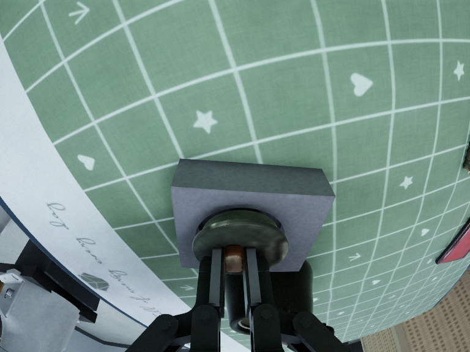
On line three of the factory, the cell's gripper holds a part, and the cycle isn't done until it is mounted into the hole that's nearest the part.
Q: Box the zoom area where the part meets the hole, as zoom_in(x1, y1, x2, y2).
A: zoom_in(110, 110, 310, 310)
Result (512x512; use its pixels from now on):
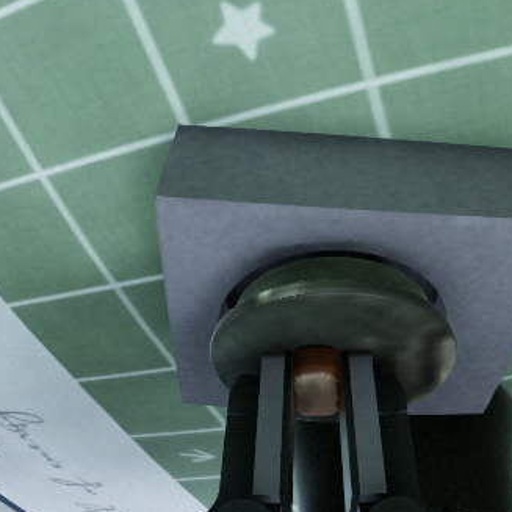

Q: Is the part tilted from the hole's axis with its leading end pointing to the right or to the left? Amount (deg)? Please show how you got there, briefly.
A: Leading end at [332, 320]
20 mm back along its center line: [334, 388]
If it were straight, that would be at [334, 385]
The difference has a component of 0.3 px to the left
At about 4.33 px/mm, that's 0.3 / 4.33 = 0.1 mm
Its tail end leans asin(0.1 / 20) = 0° that way
So: 0°

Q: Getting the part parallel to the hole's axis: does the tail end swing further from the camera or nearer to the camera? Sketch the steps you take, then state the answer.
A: Leading end at [332, 320]
20 mm back along its center line: [334, 388]
If it were straight, that would be at [334, 385]
The difference has a component of 3.1 px further from the camera
At about 2.34 px/mm, that's 3.1 / 2.34 = 1.3 mm
Its tail end leans asin(1.3 / 20) = 4° that way, so its leading end points nearer to the camera
So: nearer

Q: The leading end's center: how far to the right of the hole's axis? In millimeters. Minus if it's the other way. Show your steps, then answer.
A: Leading end at [332, 320], hole at [332, 332]
Gap along the axis ≈ 1.8 mm
Pushed straight in, it lands at [332, 314]
Its miss has a component of 0.5 px to the right
Scale that way ≈ 3.87 px/mm
Offset = 0.5 / 3.87 = 0.1 mm
So: 0.1

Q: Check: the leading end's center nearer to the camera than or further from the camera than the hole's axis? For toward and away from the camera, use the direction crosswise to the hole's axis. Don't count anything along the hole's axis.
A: nearer

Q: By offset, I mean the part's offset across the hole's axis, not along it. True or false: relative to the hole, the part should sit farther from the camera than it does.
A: True
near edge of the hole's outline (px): [330, 250]
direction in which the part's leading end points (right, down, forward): [0.00, -0.64, 0.77]
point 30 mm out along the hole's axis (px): [335, 431]
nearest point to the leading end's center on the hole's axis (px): [332, 338]
